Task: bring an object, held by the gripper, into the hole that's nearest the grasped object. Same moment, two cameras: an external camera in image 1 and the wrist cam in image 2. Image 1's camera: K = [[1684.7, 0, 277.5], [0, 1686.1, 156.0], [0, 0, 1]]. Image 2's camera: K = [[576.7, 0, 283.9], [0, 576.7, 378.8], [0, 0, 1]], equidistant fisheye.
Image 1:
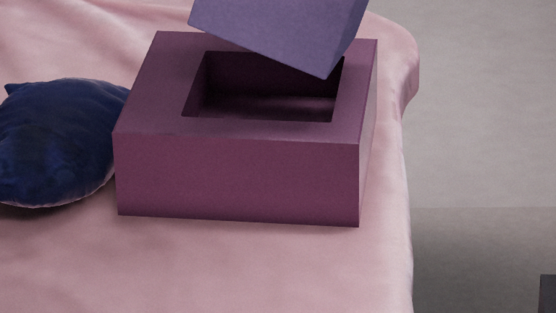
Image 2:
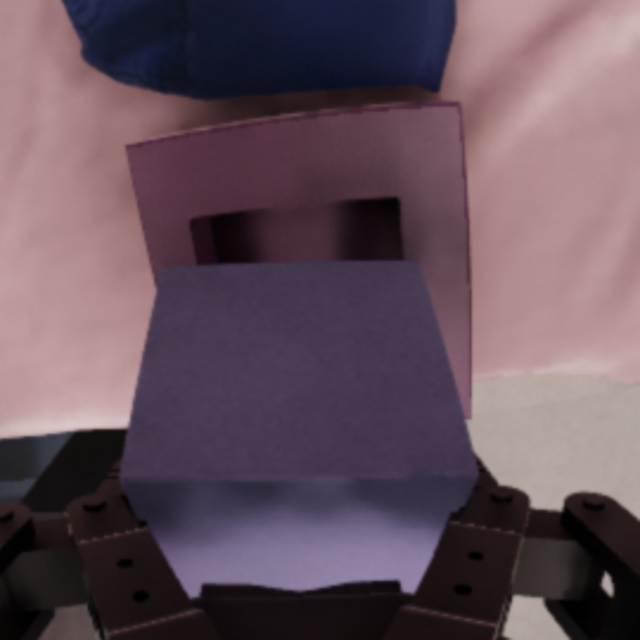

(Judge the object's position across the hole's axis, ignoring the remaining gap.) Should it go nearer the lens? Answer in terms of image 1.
No
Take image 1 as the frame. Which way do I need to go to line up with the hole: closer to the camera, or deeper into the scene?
Deeper into the scene.
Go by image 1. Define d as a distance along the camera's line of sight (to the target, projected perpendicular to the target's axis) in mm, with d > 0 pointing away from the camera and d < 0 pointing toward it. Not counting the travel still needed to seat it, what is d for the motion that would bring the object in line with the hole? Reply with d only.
1.3
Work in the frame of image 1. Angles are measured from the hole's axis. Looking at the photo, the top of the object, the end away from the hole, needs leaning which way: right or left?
left
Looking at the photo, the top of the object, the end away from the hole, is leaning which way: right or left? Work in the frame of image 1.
right
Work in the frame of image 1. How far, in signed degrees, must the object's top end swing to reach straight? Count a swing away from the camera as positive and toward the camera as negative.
-4°
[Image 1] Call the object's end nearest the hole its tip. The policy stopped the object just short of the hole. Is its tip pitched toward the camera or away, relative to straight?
Its tip is pitched toward the camera.
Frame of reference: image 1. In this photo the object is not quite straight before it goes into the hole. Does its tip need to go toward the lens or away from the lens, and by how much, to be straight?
Away from the lens, 4°
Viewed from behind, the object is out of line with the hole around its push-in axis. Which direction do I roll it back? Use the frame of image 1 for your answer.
Counterclockwise
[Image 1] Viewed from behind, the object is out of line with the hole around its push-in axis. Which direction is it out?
Clockwise
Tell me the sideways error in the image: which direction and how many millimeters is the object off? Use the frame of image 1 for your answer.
Right, 4.5 mm
